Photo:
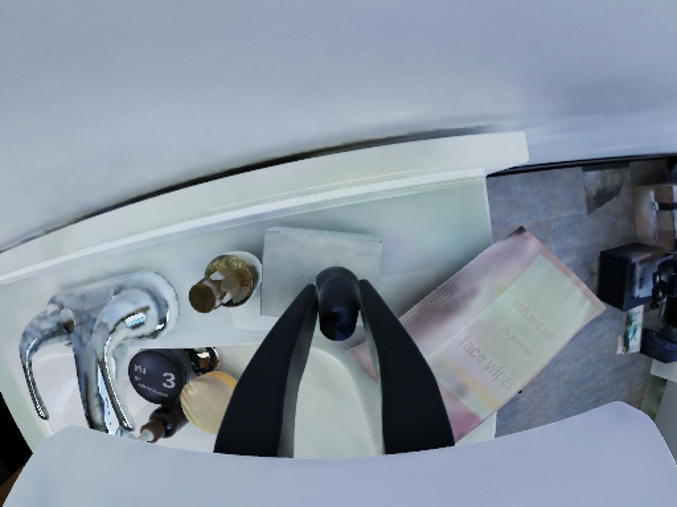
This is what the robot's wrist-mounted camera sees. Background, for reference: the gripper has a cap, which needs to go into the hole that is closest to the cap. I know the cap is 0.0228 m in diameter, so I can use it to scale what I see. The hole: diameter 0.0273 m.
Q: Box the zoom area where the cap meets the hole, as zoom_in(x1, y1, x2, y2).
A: zoom_in(260, 220, 400, 360)
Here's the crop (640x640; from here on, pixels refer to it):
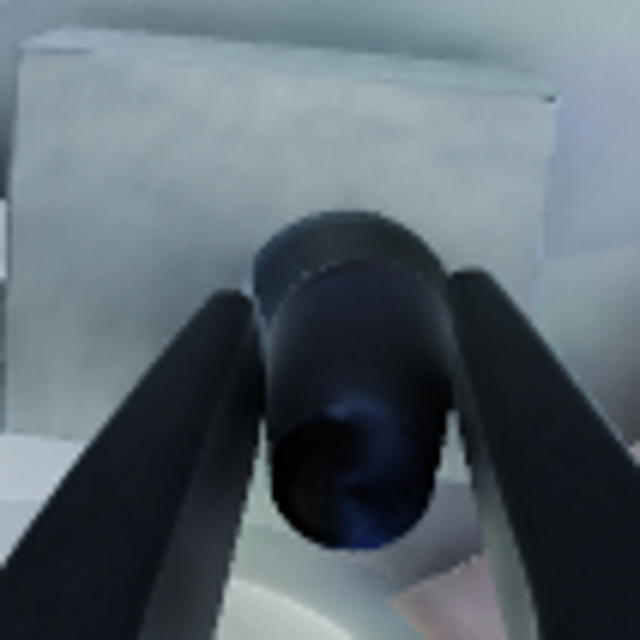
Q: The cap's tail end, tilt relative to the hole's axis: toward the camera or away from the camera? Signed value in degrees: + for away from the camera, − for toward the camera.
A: 7
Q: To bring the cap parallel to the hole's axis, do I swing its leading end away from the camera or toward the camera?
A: Away
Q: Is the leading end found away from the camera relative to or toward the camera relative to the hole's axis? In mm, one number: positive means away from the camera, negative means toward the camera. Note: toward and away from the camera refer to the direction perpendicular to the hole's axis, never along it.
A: 2
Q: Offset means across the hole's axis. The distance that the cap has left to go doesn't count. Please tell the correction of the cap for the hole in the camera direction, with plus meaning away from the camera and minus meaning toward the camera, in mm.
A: -2 mm
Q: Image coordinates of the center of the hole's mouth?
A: (346, 317)
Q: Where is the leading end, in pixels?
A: (362, 346)
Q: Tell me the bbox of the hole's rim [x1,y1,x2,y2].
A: [237, 210, 456, 420]
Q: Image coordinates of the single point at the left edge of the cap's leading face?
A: (268, 337)
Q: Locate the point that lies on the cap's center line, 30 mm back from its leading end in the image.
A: (353, 459)
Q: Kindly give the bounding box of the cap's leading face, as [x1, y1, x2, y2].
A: [268, 257, 457, 430]
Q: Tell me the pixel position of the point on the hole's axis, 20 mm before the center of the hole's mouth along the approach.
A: (341, 364)
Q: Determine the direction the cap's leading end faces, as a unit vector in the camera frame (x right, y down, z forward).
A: [0.04, -0.27, 0.96]
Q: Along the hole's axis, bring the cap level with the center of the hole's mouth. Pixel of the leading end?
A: (363, 333)
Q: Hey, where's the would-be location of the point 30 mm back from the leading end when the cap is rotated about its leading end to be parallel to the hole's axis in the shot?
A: (357, 428)
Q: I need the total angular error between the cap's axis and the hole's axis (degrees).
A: 7 degrees
